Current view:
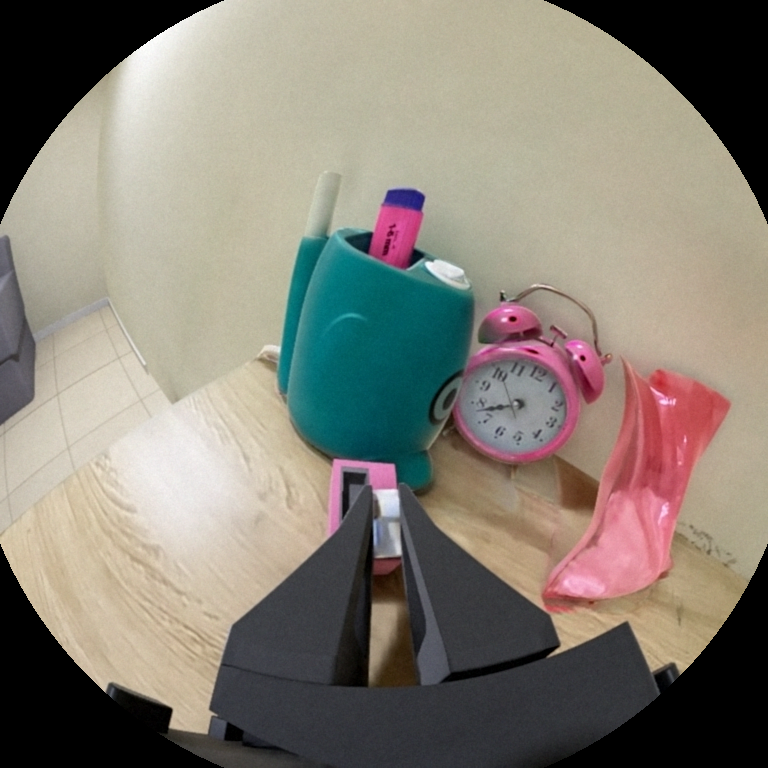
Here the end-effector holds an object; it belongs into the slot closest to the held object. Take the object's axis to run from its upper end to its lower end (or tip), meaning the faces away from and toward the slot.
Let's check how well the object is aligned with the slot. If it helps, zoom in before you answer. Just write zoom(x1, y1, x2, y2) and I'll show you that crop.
zoom(250, 410, 500, 660)
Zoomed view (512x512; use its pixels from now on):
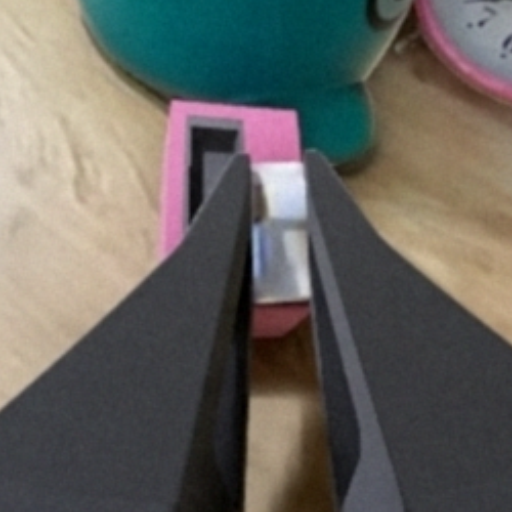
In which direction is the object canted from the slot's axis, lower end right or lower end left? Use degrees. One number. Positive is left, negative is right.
-1
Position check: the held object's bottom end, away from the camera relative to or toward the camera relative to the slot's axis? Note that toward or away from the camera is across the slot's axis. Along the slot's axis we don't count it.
toward
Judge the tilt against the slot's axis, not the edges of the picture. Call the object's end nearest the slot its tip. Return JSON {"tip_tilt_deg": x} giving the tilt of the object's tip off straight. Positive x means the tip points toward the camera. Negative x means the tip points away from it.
{"tip_tilt_deg": -12}
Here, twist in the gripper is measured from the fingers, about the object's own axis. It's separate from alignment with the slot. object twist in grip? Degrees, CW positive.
-2°
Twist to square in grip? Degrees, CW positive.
+2°
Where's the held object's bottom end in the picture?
[275, 236]
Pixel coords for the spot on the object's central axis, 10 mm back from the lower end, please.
[283, 226]
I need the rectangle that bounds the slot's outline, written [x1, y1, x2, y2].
[187, 125, 242, 237]
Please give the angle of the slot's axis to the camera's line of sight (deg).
28 deg
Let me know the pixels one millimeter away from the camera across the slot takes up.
4.0
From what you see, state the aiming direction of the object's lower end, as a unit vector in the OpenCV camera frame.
[-0.14, 0.63, 0.76]
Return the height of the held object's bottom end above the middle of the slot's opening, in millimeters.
8.9 mm
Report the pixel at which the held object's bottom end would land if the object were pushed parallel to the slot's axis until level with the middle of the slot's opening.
[266, 252]
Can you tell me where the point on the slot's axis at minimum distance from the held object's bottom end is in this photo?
[221, 160]
